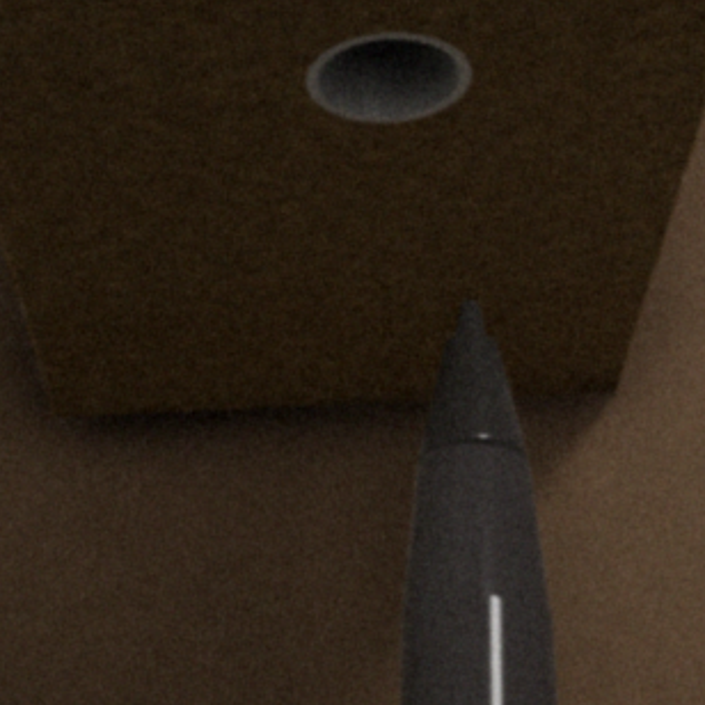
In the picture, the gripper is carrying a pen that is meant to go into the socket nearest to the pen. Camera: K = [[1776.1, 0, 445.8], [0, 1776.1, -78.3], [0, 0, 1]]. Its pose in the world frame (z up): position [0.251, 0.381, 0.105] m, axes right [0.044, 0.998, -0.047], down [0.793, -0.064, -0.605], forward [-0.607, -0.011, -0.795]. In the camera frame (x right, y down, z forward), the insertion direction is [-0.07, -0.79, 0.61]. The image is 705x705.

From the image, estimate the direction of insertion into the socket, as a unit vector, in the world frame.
[-1.00, -0.02, 0.00]

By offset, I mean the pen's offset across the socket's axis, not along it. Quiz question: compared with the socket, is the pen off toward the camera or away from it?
Away from it

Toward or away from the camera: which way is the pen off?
Away from the camera
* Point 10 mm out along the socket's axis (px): (396, 202)
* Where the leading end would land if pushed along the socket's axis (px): (452, 98)

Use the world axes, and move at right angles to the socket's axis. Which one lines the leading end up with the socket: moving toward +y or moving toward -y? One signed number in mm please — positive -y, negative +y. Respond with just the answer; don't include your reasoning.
4
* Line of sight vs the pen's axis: 60 degrees

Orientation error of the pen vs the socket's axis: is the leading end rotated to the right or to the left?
Right
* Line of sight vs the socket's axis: 58 degrees
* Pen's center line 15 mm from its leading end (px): (474, 512)

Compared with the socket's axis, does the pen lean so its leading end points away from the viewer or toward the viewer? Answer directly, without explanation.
Away

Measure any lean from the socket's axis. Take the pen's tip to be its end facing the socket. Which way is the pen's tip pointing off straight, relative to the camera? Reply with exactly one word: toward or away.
away

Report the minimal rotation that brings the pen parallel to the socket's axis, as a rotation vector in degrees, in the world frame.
[0, 5, 3]

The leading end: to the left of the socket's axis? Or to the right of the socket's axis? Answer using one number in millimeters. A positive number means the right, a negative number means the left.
5

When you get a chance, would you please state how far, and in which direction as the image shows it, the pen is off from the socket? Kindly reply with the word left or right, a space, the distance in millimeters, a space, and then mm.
right 5 mm
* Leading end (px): (469, 300)
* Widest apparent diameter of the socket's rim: 143 px
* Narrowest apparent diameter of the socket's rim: 77 px
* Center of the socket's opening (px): (388, 79)
